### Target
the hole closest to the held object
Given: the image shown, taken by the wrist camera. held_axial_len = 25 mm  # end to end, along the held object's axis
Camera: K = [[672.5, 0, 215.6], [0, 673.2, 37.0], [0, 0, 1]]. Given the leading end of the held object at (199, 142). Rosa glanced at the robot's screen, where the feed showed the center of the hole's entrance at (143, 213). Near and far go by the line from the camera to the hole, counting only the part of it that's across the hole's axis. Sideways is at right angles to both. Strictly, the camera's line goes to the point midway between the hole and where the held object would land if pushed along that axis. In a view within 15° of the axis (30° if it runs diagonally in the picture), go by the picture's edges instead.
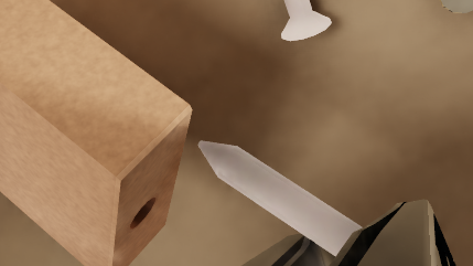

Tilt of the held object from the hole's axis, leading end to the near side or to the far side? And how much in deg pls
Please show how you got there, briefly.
Leading end at (199, 142)
10 mm back along its center line: (269, 189)
If it were straight, that would be at (267, 194)
The difference has a component of 0.7 px to the near side
At about 1.12 px/mm, that's 0.7 / 1.12 = 0.6 mm
Its rear end leans asin(0.6 / 10) = 3° that way, so its leading end points to the far side
Answer: far side, 3 deg
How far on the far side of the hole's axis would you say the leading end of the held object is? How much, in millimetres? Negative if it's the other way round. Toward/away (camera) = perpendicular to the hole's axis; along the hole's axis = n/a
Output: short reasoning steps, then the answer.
Leading end at (199, 142), hole at (143, 213)
Gap along the axis ≈ 2.3 mm
Pushed straight in, it lands at (184, 131)
Its miss has a component of 16.5 px to the near side
Scale that way ≈ 1.9 px/mm
Offset = 16.5 / 1.9 = 8.7 mm
Answer: -8.7
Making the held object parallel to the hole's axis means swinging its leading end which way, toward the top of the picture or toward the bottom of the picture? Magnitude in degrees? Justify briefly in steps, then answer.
Leading end at (199, 142)
10 mm back along its center line: (269, 189)
If it were straight, that would be at (267, 194)
The difference has a component of 5.1 px toward the top of the picture
At about 8.78 px/mm, that's 5.1 / 8.78 = 0.6 mm
Its rear end leans asin(0.6 / 10) = 3° that way, so its leading end points toward the bottom of the picture
Answer: up, 3 deg
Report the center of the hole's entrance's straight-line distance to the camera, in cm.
9.0 cm
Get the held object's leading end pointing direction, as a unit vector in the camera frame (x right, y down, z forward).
[-0.81, -0.48, 0.34]
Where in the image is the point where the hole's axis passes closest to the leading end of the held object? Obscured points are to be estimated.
(156, 224)
